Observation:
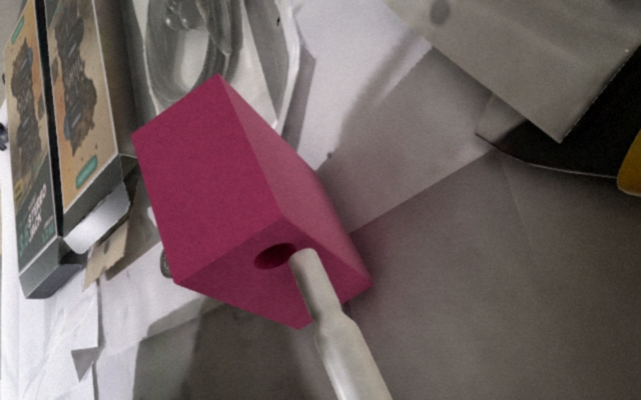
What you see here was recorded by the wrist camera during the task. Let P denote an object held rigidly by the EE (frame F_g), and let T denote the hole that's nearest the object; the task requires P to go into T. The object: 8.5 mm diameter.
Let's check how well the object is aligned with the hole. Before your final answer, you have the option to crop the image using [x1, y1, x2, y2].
[170, 140, 420, 390]
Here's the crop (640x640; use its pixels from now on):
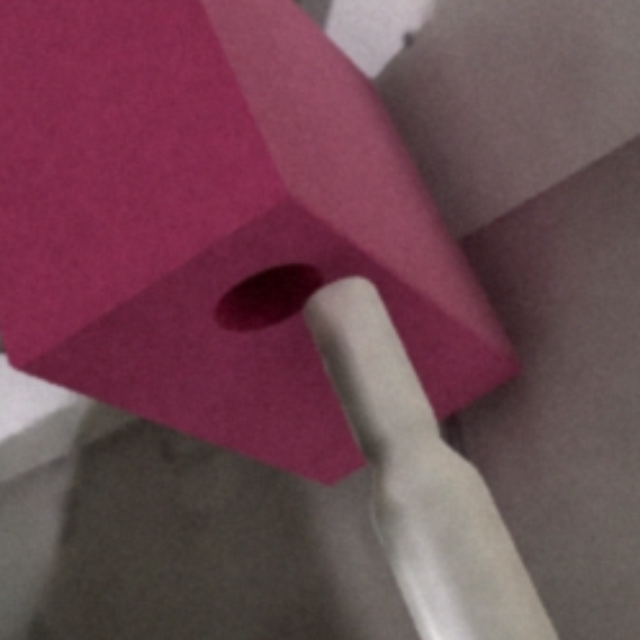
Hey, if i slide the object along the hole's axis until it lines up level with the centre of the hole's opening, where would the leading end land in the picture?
[325, 272]
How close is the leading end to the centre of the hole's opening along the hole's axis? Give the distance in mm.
2 mm
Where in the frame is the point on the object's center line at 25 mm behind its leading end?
[466, 587]
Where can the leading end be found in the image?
[336, 296]
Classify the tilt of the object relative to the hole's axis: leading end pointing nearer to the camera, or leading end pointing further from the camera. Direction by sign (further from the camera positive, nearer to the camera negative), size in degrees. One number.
1
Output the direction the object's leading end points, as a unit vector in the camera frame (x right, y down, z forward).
[-0.38, -0.76, 0.53]
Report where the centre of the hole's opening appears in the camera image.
[269, 298]
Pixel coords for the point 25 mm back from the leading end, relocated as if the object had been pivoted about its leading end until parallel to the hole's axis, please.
[469, 587]
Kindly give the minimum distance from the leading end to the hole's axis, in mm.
5 mm
